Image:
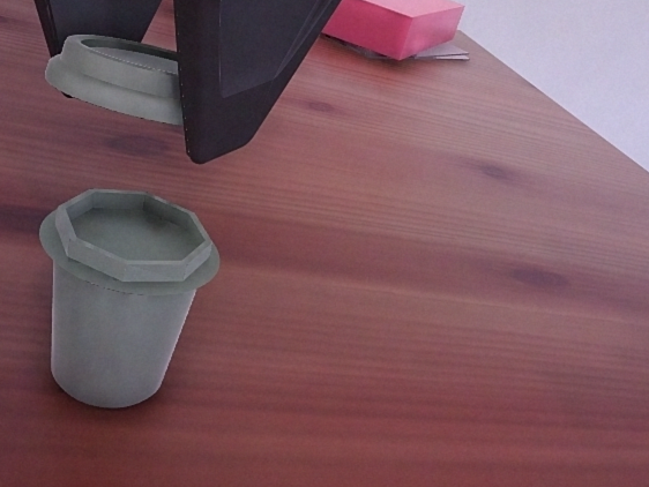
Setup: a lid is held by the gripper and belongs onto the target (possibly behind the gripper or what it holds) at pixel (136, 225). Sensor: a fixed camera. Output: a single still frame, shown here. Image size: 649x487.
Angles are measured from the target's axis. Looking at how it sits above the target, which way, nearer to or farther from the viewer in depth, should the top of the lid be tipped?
Toward the viewer
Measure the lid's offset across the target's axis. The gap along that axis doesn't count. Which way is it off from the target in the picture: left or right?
Left
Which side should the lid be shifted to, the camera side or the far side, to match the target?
The far side, 0.9 mm.
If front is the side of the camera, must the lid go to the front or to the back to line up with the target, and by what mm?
To the back, 0.9 mm.
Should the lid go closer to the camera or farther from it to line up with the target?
Farther
